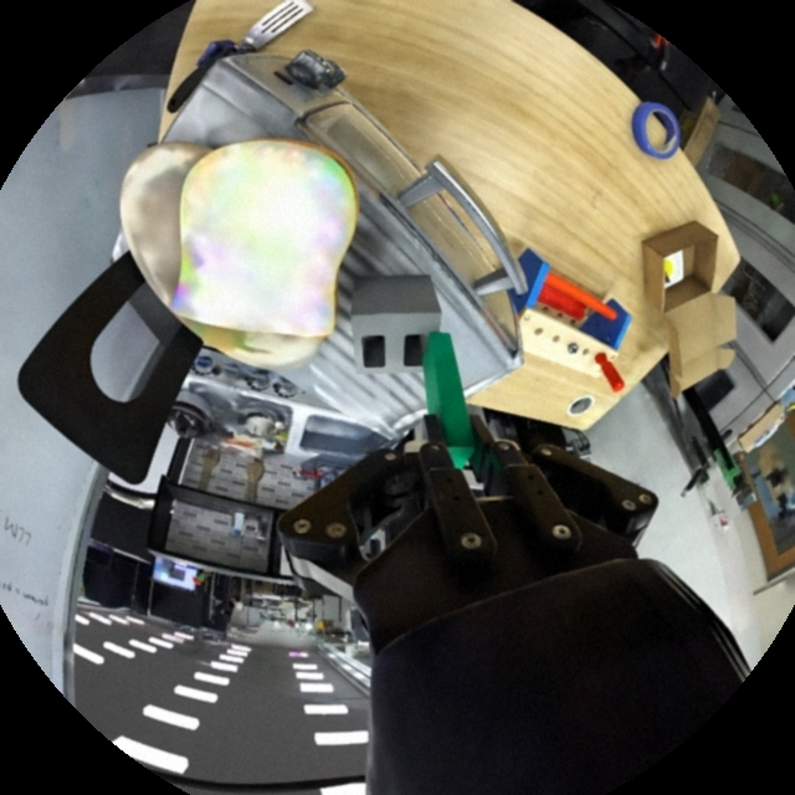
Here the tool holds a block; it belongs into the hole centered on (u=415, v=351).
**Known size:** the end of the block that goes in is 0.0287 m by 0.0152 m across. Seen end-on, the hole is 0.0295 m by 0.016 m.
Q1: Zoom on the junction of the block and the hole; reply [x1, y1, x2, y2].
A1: [320, 330, 500, 510]
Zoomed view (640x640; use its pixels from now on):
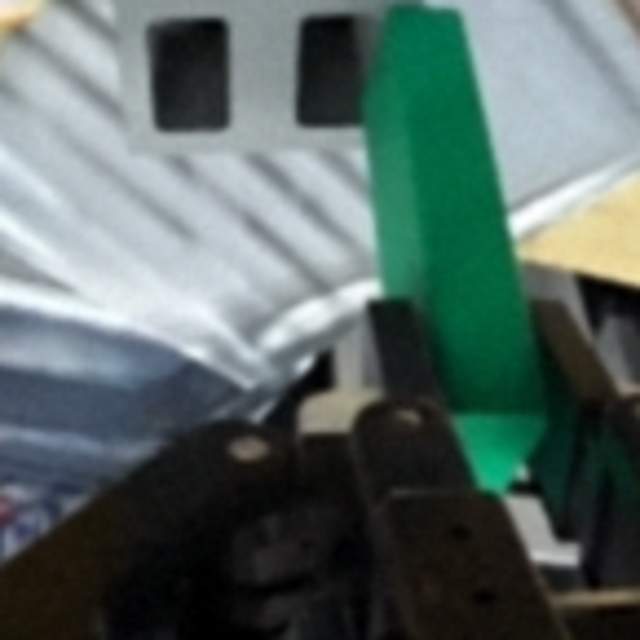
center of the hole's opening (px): [337, 73]
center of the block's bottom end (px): [410, 62]
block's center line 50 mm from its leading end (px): [442, 257]
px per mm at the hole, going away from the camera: 3.8
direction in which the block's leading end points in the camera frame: [-0.02, -0.76, 0.65]
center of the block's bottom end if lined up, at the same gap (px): [337, 76]
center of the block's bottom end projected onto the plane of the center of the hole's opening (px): [409, 59]
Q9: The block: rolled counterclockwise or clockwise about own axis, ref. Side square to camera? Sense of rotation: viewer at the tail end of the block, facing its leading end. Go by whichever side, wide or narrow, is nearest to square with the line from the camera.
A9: clockwise
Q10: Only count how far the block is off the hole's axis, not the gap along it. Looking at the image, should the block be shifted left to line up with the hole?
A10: Yes
